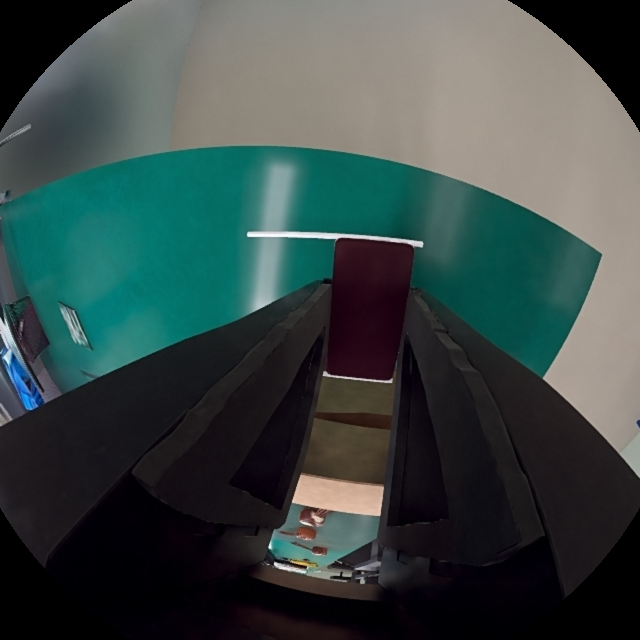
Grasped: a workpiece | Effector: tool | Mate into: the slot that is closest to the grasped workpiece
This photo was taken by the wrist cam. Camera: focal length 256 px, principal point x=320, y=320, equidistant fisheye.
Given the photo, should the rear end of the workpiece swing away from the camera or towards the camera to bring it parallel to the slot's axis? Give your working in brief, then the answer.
If it were straight, the workpiece would be seen about 49° from end-on
It's seen about 61° from end-on
Its rear end leans 61 - 49 = 12° away from the camera, so its leading end points towards the camera
=> towards
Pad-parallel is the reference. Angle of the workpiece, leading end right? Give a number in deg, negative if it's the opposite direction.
0
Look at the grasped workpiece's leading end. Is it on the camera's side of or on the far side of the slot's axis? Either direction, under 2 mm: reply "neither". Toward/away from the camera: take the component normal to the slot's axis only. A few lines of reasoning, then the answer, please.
Leading end at x=322, y=375, slot at x=360, y=419
Gap along the axis ≈ 32.6 mm
Pushed straight in, it lands at x=320, y=434
Its miss has a component of 20.1 px towards the camera
Scale that way ≈ 1.85 px/mm
Offset = 20.1 / 1.85 = 10.9 mm
=> camera's side
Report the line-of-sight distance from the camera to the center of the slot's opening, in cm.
11.4 cm
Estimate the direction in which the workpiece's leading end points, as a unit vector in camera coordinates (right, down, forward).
[-0.06, 0.96, 0.29]
